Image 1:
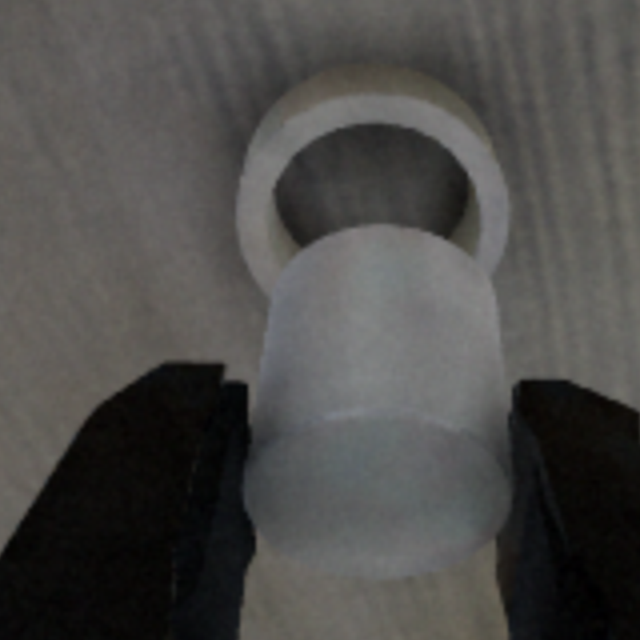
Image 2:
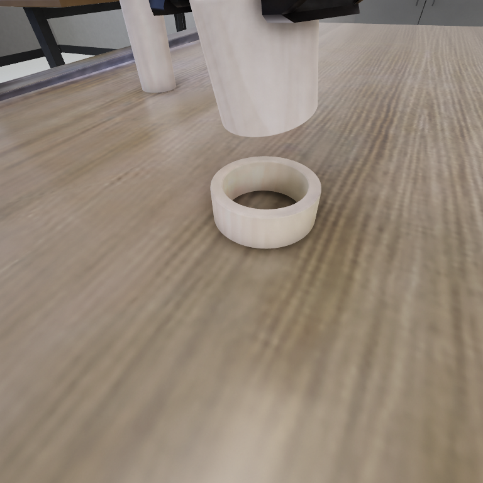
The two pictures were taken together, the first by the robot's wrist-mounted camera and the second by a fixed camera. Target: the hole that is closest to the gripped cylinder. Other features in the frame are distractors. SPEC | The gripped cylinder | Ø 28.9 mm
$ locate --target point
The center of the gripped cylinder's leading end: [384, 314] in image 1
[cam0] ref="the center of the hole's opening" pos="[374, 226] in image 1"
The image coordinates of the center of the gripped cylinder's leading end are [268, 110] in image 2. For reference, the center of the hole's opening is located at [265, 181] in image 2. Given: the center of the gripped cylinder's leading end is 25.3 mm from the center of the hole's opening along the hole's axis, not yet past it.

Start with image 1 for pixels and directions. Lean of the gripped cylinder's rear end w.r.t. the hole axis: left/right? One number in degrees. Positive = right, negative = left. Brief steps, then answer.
Leading end at [384, 314]
30 mm back along its center line: [379, 503]
If it were straight, that would be at [396, 462]
The difference has a component of 20.7 px left
At about 9.62 px/mm, that's 20.7 / 9.62 = 2.2 mm
Its rear end leans asin(2.2 / 30) = 4° that way, so its leading end points right
Final answer: -4

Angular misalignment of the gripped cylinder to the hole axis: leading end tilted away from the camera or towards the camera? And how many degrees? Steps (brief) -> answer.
If it were straight, the gripped cylinder would be seen about 30° from end-on
It's seen about 42° from end-on
Its rear end leans 42 - 30 = 12° away from the camera, so its leading end points towards the camera
Final answer: 12 degrees towards
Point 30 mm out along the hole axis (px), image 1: [382, 330]
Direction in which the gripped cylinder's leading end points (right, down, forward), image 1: [-0.02, -0.67, 0.74]
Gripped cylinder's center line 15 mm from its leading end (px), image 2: [261, 54]
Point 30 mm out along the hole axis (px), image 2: [268, 93]
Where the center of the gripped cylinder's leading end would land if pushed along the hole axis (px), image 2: [265, 182]
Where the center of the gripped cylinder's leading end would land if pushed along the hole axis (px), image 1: [377, 229]
